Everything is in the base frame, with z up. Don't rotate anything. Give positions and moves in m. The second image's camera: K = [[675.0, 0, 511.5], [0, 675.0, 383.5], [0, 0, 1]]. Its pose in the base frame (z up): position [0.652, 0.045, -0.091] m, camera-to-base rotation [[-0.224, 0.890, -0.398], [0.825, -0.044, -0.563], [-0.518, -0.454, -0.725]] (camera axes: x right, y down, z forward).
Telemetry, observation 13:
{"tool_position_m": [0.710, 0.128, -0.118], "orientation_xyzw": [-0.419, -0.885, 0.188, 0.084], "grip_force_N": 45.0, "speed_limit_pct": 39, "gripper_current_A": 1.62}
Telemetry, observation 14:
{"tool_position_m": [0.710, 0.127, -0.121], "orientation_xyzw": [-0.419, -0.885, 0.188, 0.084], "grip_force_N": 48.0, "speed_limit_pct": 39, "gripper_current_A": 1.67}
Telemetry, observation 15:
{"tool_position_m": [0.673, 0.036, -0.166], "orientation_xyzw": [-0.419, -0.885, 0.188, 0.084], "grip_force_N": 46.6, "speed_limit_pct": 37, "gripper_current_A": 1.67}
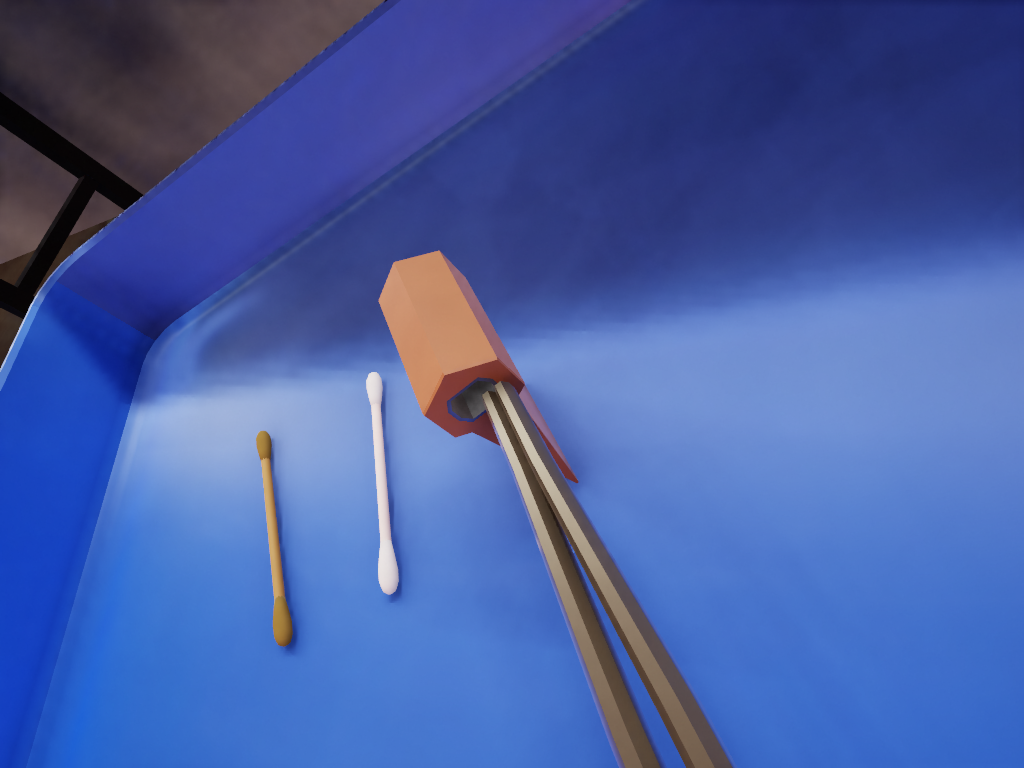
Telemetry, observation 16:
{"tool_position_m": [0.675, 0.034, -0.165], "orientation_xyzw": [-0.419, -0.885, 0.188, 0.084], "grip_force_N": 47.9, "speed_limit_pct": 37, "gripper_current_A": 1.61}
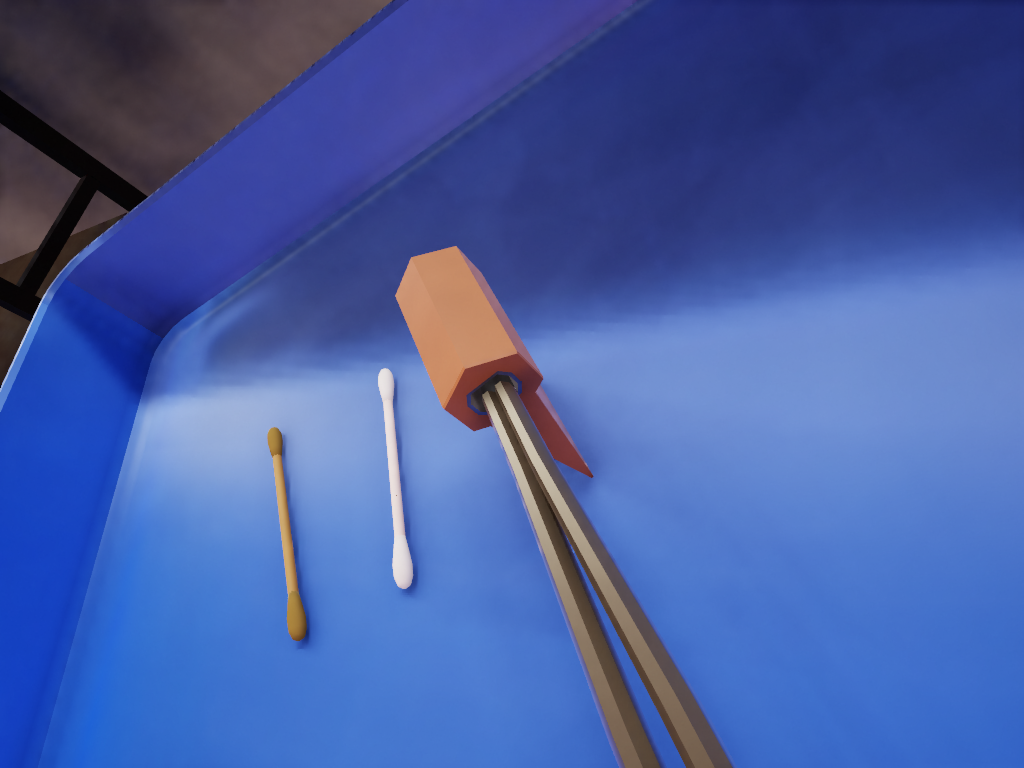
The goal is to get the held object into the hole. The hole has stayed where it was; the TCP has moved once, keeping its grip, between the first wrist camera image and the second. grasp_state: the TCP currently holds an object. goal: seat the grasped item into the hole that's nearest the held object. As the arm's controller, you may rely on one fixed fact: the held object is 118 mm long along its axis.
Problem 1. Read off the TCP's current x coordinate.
0.675 m
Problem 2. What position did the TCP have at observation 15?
[0.673, 0.036, -0.166]
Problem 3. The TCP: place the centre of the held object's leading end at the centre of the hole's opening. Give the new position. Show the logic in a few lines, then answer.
Now at [0.675, 0.034, -0.165]
Move by [0.000, -0.001, 0.000]
x: 0.675 + 0.000 = 0.675
y: 0.034 - 0.001 = 0.033
z: -0.165 + 0.000 = -0.165
Answer: [0.675, 0.033, -0.165]
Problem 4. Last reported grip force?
47.9 N
